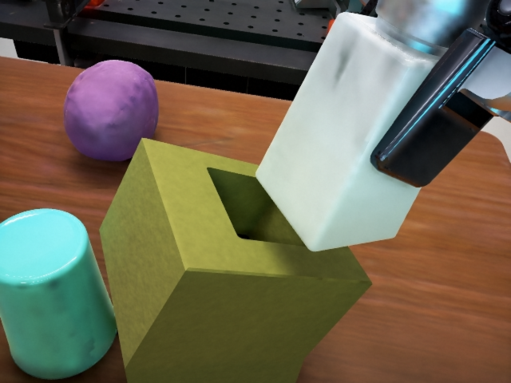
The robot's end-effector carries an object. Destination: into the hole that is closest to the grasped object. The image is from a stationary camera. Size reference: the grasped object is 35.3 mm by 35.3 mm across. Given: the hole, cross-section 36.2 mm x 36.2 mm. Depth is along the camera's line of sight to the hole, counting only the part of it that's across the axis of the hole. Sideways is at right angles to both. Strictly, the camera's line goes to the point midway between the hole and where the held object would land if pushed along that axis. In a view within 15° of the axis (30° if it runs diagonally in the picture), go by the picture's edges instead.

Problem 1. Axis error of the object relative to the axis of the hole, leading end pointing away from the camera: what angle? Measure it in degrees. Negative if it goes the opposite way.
8

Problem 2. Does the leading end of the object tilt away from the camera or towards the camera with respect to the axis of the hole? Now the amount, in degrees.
Away, 8°

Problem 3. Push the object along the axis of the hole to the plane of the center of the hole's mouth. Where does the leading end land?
(294, 245)

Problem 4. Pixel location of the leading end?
(323, 207)

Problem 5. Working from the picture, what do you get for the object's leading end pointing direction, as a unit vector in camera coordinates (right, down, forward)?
[-0.31, 0.76, 0.56]

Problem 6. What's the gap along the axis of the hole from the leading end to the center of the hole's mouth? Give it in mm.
17.8 mm

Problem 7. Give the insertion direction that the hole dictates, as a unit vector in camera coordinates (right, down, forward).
[-0.48, 0.74, 0.47]

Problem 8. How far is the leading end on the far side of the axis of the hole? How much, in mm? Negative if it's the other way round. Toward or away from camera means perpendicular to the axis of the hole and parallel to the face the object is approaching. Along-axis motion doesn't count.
-9.2

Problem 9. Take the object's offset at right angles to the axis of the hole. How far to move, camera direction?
9.2 mm away from the camera.

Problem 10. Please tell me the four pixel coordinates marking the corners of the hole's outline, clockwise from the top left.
(205, 166), (282, 183), (322, 248), (238, 238)

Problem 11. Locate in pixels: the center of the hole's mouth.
(263, 207)

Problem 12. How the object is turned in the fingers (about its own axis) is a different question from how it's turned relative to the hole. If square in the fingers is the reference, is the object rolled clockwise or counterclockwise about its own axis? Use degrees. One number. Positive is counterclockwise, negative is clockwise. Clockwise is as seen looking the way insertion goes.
9

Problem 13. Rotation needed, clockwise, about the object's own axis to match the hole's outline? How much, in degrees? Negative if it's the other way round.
7

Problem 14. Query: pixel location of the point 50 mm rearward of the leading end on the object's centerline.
(398, 63)
